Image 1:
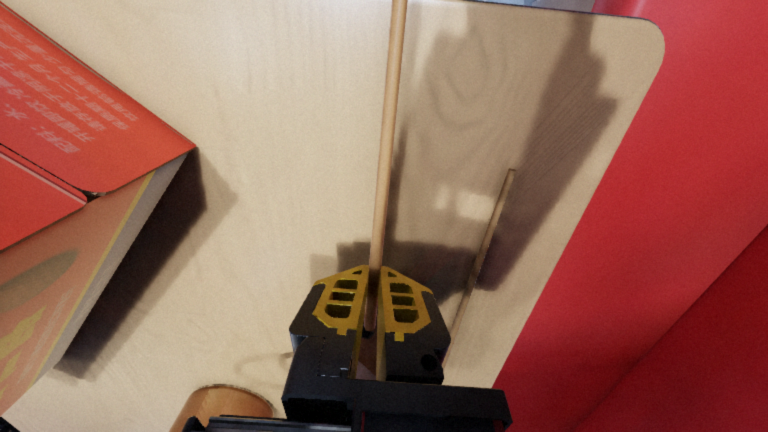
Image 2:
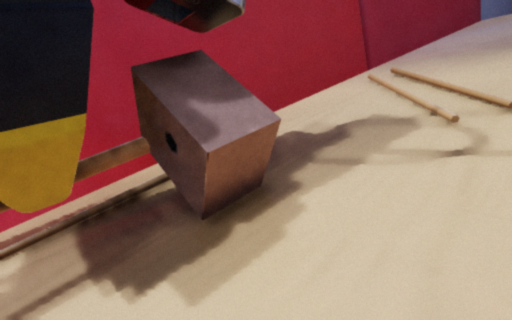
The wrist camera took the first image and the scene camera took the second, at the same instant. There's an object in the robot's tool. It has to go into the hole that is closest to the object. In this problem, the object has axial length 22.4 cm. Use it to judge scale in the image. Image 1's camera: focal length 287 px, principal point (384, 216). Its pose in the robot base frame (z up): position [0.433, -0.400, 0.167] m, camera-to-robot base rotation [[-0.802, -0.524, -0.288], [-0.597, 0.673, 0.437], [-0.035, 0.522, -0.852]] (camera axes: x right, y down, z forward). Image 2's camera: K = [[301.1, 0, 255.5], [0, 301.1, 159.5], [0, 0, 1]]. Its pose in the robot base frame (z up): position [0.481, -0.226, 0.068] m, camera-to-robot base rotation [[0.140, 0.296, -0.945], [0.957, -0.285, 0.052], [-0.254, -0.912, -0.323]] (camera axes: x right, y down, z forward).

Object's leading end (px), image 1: (369, 326)
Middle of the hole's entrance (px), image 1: (365, 331)
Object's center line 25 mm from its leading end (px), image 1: (371, 300)
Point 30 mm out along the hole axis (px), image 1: (369, 301)
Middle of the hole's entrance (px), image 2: (171, 142)
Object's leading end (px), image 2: (146, 144)
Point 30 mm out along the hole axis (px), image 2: (103, 170)
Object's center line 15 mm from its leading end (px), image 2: (111, 157)
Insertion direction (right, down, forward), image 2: [0.75, -0.40, 0.53]
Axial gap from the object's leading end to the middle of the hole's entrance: 0.0101 m
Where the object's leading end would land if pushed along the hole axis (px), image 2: (167, 136)
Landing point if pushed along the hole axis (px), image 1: (368, 336)
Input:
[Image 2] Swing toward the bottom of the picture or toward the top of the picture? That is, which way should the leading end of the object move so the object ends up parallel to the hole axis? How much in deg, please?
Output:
0°
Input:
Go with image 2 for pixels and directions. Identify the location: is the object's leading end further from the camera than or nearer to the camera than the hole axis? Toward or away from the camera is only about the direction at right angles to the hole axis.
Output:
Further
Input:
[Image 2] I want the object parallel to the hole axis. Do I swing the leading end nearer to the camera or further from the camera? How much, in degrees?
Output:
1° nearer
